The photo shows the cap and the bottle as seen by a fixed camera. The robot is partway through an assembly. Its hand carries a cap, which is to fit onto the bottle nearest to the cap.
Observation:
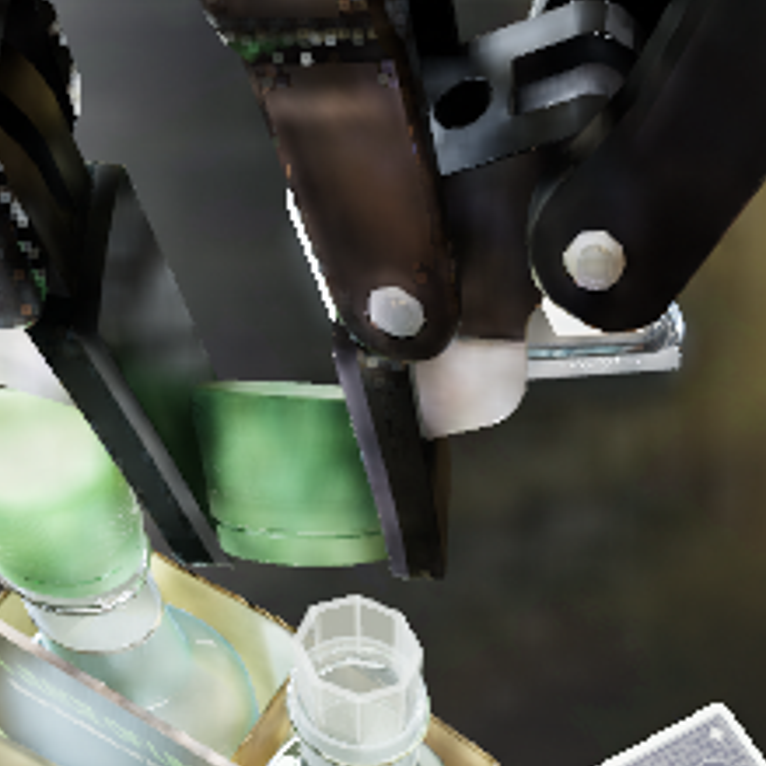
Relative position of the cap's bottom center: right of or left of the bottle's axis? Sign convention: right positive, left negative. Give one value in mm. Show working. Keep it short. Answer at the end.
Bottom at x=314, y=545, bottle at x=358, y=647
Gap along the axis ≈ 19.5 mm
Pushed straight on, it lands at x=322, y=630
Its miss has a component of 35.6 px left
Scale that way ≈ 6.35 px/mm
Offset = 35.6 / 6.35 = 5.6 mm
Answer: -5.6
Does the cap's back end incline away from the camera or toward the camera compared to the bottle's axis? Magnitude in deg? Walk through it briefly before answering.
If it were straight, the cap would be seen about 41° from end-on
It's seen about 78° from end-on
Its back end leans 78 - 41 = 37° away from the camera, so its bottom points toward the camera
Answer: Away, 37 degrees
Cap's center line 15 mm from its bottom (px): x=297, y=422
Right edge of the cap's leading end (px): x=404, y=546
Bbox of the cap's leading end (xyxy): [219, 527, 403, 566]
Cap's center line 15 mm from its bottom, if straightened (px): x=306, y=459
